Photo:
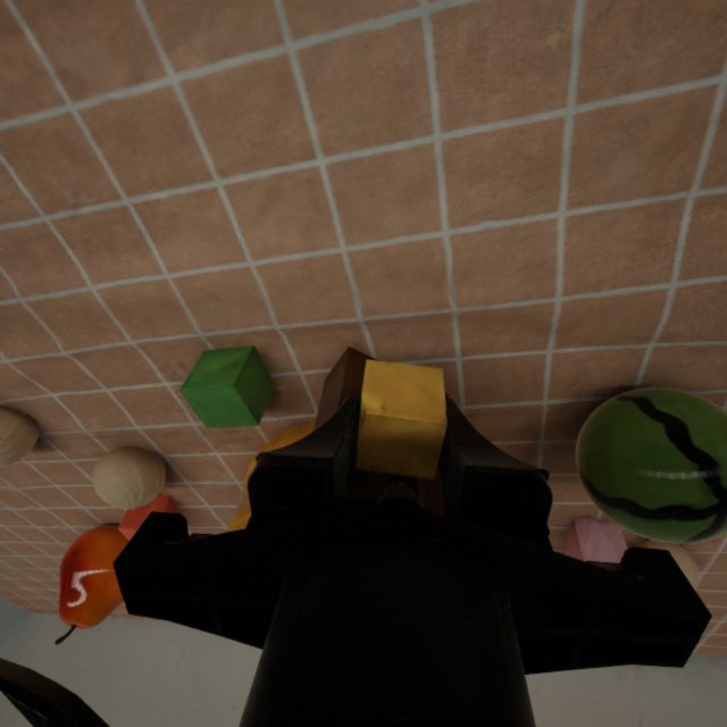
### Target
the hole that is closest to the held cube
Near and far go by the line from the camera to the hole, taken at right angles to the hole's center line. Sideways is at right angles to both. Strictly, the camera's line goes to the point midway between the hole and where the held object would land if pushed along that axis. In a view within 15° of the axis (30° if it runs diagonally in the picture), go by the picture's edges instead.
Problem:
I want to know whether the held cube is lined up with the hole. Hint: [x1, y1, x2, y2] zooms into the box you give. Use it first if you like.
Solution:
[300, 360, 520, 580]
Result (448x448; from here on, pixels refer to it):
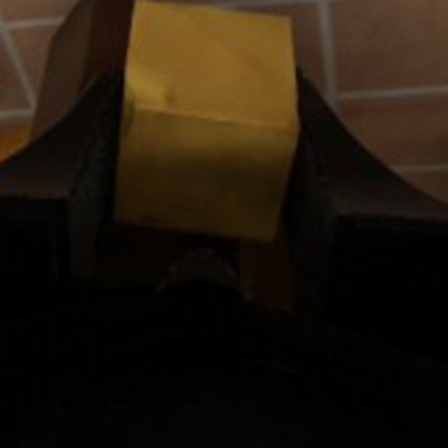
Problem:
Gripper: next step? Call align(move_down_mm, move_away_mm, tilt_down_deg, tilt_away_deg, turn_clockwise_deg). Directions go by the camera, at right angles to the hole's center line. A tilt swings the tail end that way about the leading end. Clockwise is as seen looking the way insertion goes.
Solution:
align(-0.1, 0.3, 24, 10, -1)
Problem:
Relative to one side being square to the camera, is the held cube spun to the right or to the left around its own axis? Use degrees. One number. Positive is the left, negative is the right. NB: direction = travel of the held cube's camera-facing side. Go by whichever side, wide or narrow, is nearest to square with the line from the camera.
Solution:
-6
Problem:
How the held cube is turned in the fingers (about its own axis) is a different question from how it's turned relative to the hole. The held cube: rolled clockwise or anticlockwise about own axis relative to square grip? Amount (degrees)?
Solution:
0°
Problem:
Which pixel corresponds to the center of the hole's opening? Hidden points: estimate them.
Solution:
(174, 190)
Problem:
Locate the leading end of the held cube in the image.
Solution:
(195, 172)
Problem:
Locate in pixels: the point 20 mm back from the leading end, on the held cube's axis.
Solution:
(205, 109)
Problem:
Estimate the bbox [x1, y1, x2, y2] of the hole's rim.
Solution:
[96, 101, 239, 288]
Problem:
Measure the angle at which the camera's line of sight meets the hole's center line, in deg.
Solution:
44
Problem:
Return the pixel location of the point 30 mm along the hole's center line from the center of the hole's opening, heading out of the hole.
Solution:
(246, 124)
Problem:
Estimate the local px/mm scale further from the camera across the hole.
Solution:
3.1
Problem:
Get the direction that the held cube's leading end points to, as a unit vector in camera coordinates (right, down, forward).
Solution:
[-0.07, 0.79, 0.61]
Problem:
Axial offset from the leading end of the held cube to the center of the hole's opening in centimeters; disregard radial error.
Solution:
0.94 cm
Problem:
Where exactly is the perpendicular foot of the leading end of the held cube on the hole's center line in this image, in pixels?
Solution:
(195, 171)
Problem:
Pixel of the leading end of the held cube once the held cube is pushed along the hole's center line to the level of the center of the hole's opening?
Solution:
(173, 191)
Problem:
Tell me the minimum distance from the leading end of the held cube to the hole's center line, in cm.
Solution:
0.03
